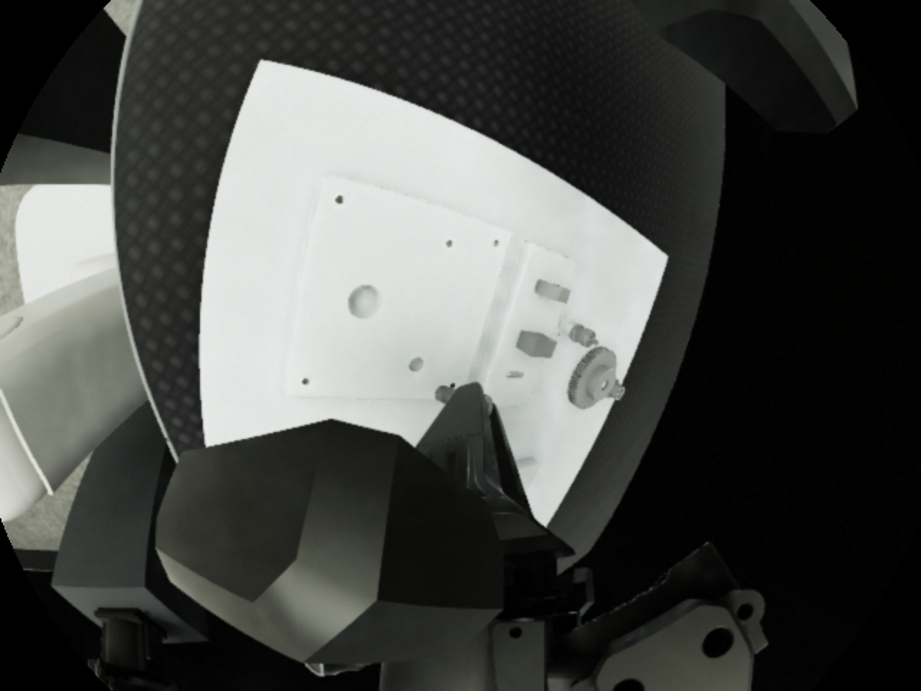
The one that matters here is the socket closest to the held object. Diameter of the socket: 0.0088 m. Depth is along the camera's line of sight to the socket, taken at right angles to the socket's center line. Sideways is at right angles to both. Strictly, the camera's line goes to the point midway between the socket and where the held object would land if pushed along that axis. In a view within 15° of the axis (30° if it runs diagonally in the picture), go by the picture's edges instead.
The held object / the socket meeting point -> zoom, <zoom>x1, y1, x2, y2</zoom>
<zoom>340, 300, 490, 450</zoom>
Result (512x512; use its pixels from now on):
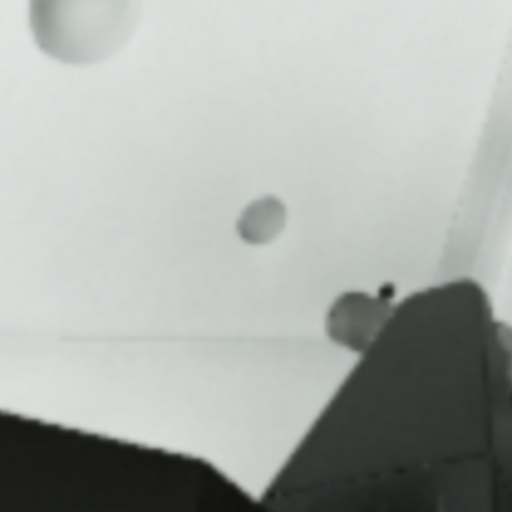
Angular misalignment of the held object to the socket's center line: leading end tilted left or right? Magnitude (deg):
Hard to tell from this view: probably between 46° left and 13° left. I'd look again from closer, or from another side.
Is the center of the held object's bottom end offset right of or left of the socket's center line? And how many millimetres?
0.8 mm left
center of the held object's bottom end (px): (346, 317)
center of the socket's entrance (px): (263, 221)
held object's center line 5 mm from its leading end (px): (370, 326)
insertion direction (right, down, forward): [-0.50, -0.38, 0.77]
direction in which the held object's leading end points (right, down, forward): [-0.71, -0.16, 0.68]
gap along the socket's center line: 31.7 mm
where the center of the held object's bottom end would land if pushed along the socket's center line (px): (258, 223)
